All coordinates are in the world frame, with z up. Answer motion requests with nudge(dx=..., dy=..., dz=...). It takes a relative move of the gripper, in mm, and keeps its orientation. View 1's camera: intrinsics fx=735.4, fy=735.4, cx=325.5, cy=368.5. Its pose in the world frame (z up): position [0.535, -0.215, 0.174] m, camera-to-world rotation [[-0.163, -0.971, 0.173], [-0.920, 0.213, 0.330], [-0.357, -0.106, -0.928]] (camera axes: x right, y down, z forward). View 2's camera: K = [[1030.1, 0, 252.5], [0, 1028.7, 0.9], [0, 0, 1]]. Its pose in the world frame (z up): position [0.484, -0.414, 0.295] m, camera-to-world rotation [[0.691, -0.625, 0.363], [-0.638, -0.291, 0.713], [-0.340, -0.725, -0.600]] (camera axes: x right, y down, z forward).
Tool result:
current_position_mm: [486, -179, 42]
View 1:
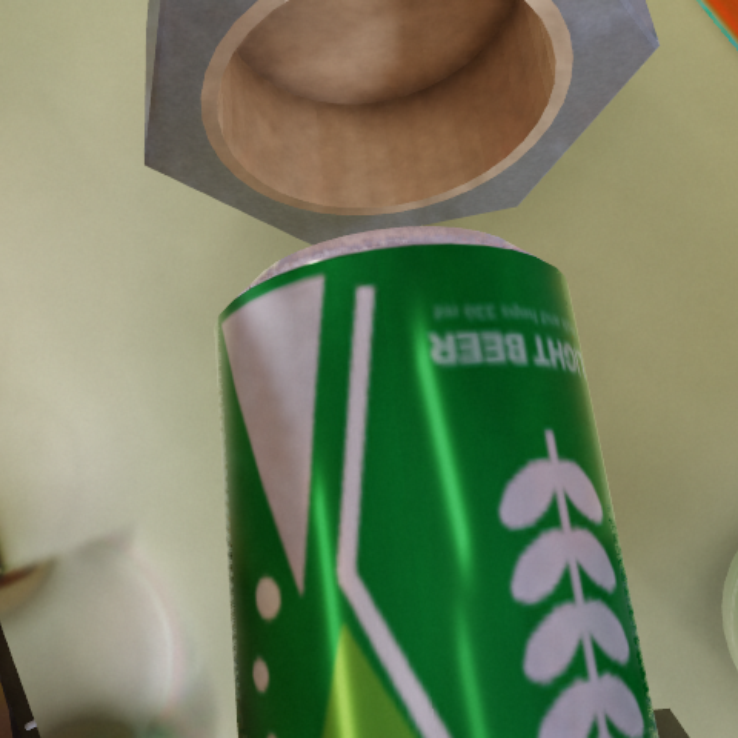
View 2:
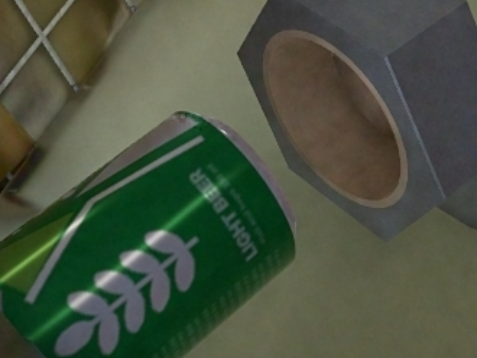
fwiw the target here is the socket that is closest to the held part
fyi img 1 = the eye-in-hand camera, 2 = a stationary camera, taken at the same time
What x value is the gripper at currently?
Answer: 486
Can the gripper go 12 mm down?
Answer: nudge(dx=0, dy=0, dz=-12)
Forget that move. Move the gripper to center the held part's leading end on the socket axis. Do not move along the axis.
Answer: nudge(dx=1, dy=-6, dz=4)
